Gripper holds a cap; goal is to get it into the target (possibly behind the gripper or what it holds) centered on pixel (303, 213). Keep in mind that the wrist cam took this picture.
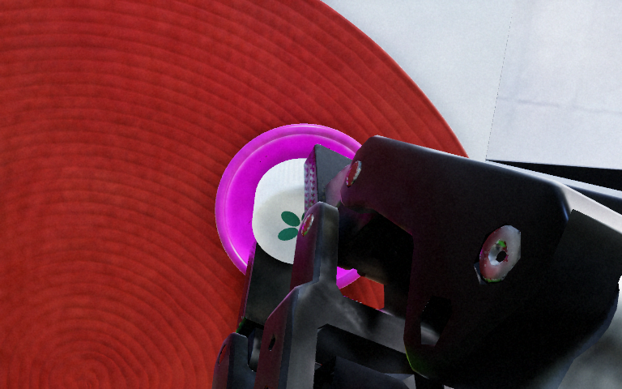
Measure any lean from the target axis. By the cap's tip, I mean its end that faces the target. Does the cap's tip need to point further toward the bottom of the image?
Yes
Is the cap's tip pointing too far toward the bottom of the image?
No
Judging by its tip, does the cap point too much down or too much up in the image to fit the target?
up
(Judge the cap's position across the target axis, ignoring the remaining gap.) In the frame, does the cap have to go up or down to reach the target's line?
It has to go down in the frame.
